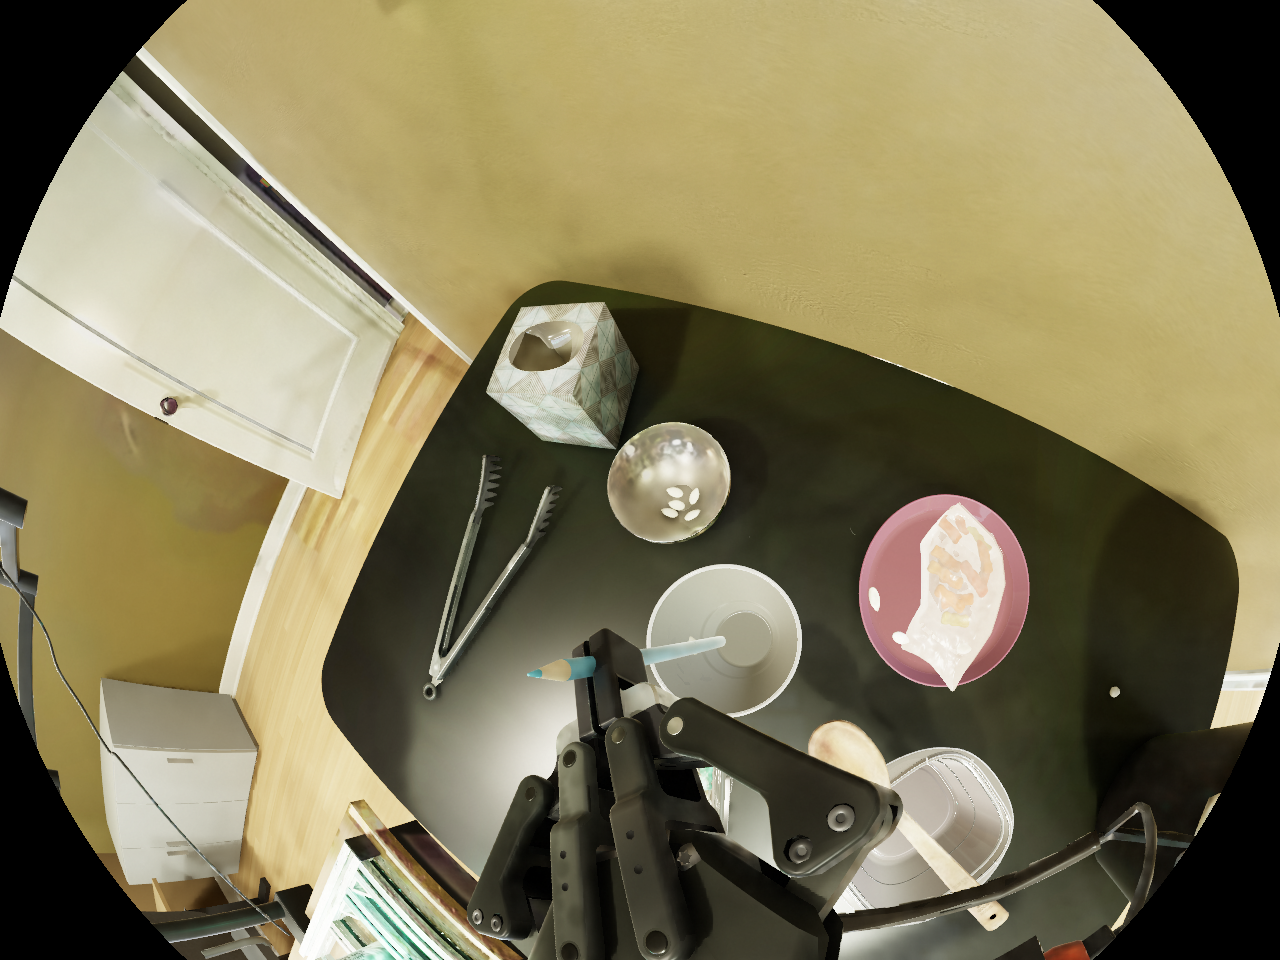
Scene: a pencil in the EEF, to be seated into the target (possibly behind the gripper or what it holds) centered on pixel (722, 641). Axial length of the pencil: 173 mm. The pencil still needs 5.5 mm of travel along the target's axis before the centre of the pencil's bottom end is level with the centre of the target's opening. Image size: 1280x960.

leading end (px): (721, 641)
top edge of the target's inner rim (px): (720, 567)
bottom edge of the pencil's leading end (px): (721, 646)
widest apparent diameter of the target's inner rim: 149 px
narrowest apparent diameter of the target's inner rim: 145 px
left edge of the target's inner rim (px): (649, 642)
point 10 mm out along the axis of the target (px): (720, 641)
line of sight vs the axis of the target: 7 degrees
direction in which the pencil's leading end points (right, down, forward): [0.46, 0.26, 0.85]
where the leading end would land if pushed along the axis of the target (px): (722, 641)
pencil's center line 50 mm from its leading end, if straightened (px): (707, 642)
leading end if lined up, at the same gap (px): (721, 641)
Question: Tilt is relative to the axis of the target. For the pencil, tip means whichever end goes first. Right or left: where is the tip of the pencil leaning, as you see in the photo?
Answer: right
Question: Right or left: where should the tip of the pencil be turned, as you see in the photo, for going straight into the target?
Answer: left
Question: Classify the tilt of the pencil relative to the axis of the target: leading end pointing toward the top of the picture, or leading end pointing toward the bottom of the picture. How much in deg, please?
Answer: up, 3 degrees
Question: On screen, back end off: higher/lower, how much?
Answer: Lower, 3°
